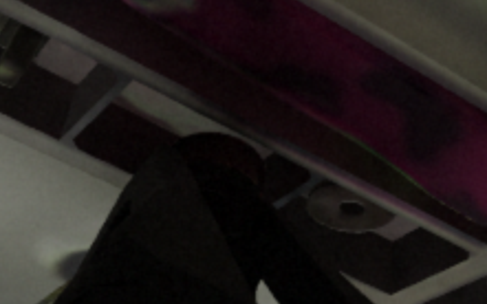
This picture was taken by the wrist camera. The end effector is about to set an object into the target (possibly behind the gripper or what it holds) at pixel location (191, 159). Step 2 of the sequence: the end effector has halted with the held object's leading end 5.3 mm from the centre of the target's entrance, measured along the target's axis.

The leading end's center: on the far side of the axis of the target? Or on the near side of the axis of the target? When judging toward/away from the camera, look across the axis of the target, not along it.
Near side
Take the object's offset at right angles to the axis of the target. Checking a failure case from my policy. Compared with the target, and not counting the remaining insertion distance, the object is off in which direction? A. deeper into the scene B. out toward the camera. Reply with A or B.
B
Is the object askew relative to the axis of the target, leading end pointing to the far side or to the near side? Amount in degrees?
11 degrees to the far side
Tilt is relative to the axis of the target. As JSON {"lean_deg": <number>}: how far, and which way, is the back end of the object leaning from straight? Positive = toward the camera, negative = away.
{"lean_deg": 11}
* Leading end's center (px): (214, 169)
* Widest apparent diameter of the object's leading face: 103 px
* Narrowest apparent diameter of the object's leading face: 72 px
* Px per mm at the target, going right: 4.8
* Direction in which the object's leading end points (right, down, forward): [0.09, -0.61, 0.79]
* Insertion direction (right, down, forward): [0.12, -0.75, 0.65]
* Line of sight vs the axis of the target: 57 degrees
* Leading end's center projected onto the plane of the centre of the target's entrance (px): (218, 148)
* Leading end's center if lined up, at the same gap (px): (187, 180)
